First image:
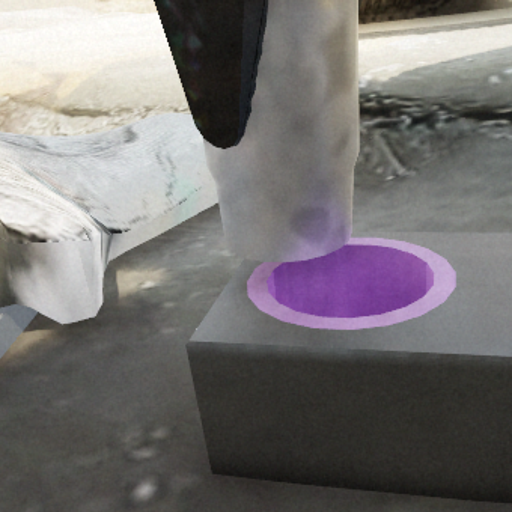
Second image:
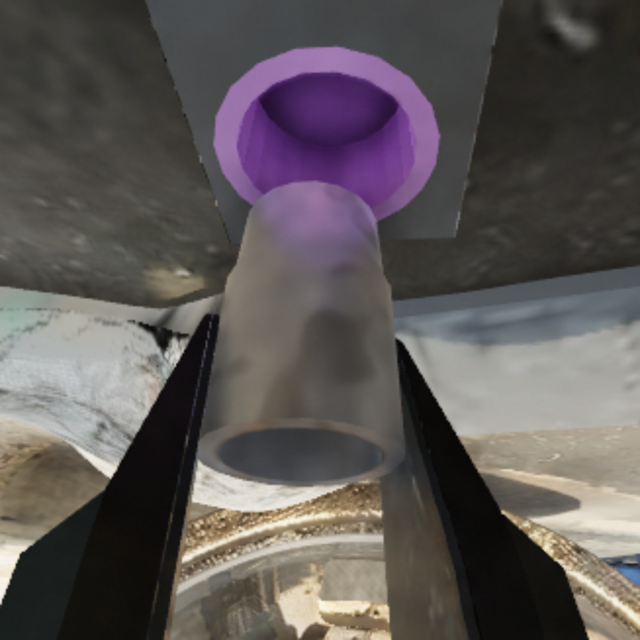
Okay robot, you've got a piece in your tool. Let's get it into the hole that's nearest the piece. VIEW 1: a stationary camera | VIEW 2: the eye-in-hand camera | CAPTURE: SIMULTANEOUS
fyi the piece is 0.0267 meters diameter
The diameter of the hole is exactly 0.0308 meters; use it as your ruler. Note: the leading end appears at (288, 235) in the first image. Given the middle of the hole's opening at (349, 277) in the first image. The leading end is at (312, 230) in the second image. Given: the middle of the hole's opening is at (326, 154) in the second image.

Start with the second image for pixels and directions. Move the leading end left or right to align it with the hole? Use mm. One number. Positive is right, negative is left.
2
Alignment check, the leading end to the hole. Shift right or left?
right
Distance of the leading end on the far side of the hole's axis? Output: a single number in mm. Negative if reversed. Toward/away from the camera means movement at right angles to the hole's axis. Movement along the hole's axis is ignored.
12
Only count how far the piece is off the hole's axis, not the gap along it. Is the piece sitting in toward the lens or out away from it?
out
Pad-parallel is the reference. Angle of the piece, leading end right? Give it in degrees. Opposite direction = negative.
1
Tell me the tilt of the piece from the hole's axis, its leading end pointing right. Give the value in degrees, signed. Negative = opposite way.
-1
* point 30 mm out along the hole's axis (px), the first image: (344, 107)
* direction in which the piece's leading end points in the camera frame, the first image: [0.07, 0.83, 0.56]
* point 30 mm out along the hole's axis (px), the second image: (320, 298)
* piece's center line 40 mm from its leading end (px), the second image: (300, 458)
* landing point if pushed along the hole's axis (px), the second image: (313, 204)
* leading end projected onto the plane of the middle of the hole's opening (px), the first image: (291, 268)
